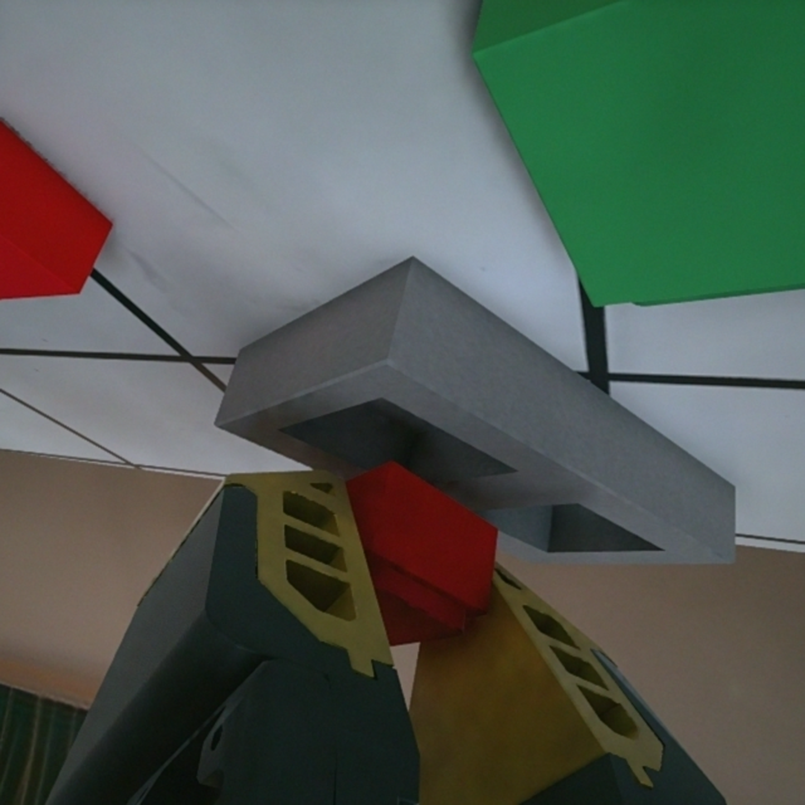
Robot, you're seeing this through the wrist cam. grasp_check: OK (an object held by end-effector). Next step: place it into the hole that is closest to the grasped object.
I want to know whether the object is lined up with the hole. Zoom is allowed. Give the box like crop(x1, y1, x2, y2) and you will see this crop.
crop(150, 230, 570, 650)
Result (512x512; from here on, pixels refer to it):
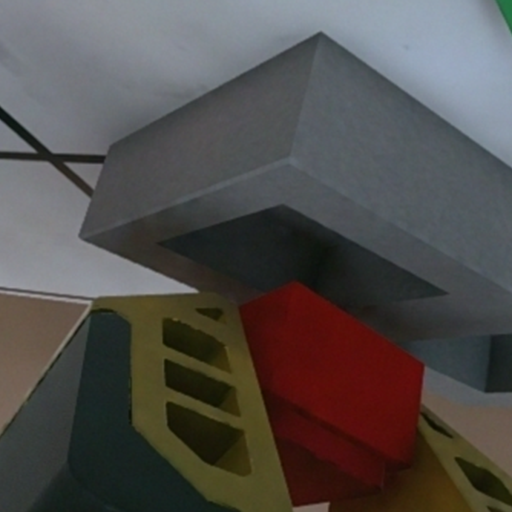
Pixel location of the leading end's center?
(304, 345)
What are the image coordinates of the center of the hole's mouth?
(298, 268)
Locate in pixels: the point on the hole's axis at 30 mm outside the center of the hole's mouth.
(258, 445)
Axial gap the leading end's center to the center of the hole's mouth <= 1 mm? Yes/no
no
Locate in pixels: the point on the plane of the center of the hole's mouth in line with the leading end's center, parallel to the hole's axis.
(314, 298)
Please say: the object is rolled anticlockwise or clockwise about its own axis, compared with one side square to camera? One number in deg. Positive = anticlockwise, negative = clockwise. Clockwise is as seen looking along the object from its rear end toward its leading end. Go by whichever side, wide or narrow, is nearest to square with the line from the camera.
-35.8
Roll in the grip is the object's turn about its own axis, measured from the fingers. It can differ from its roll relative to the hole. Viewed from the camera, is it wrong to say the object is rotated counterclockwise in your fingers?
Yes
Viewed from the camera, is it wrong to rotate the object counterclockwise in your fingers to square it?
No
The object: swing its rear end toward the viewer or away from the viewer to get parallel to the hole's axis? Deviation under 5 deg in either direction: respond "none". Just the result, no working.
away
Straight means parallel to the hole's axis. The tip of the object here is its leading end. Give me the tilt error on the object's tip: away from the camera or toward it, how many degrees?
Away from the camera, 13.0°
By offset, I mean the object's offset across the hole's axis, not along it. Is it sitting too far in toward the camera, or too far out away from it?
Too far out away from it
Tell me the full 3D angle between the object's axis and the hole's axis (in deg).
13.0 deg
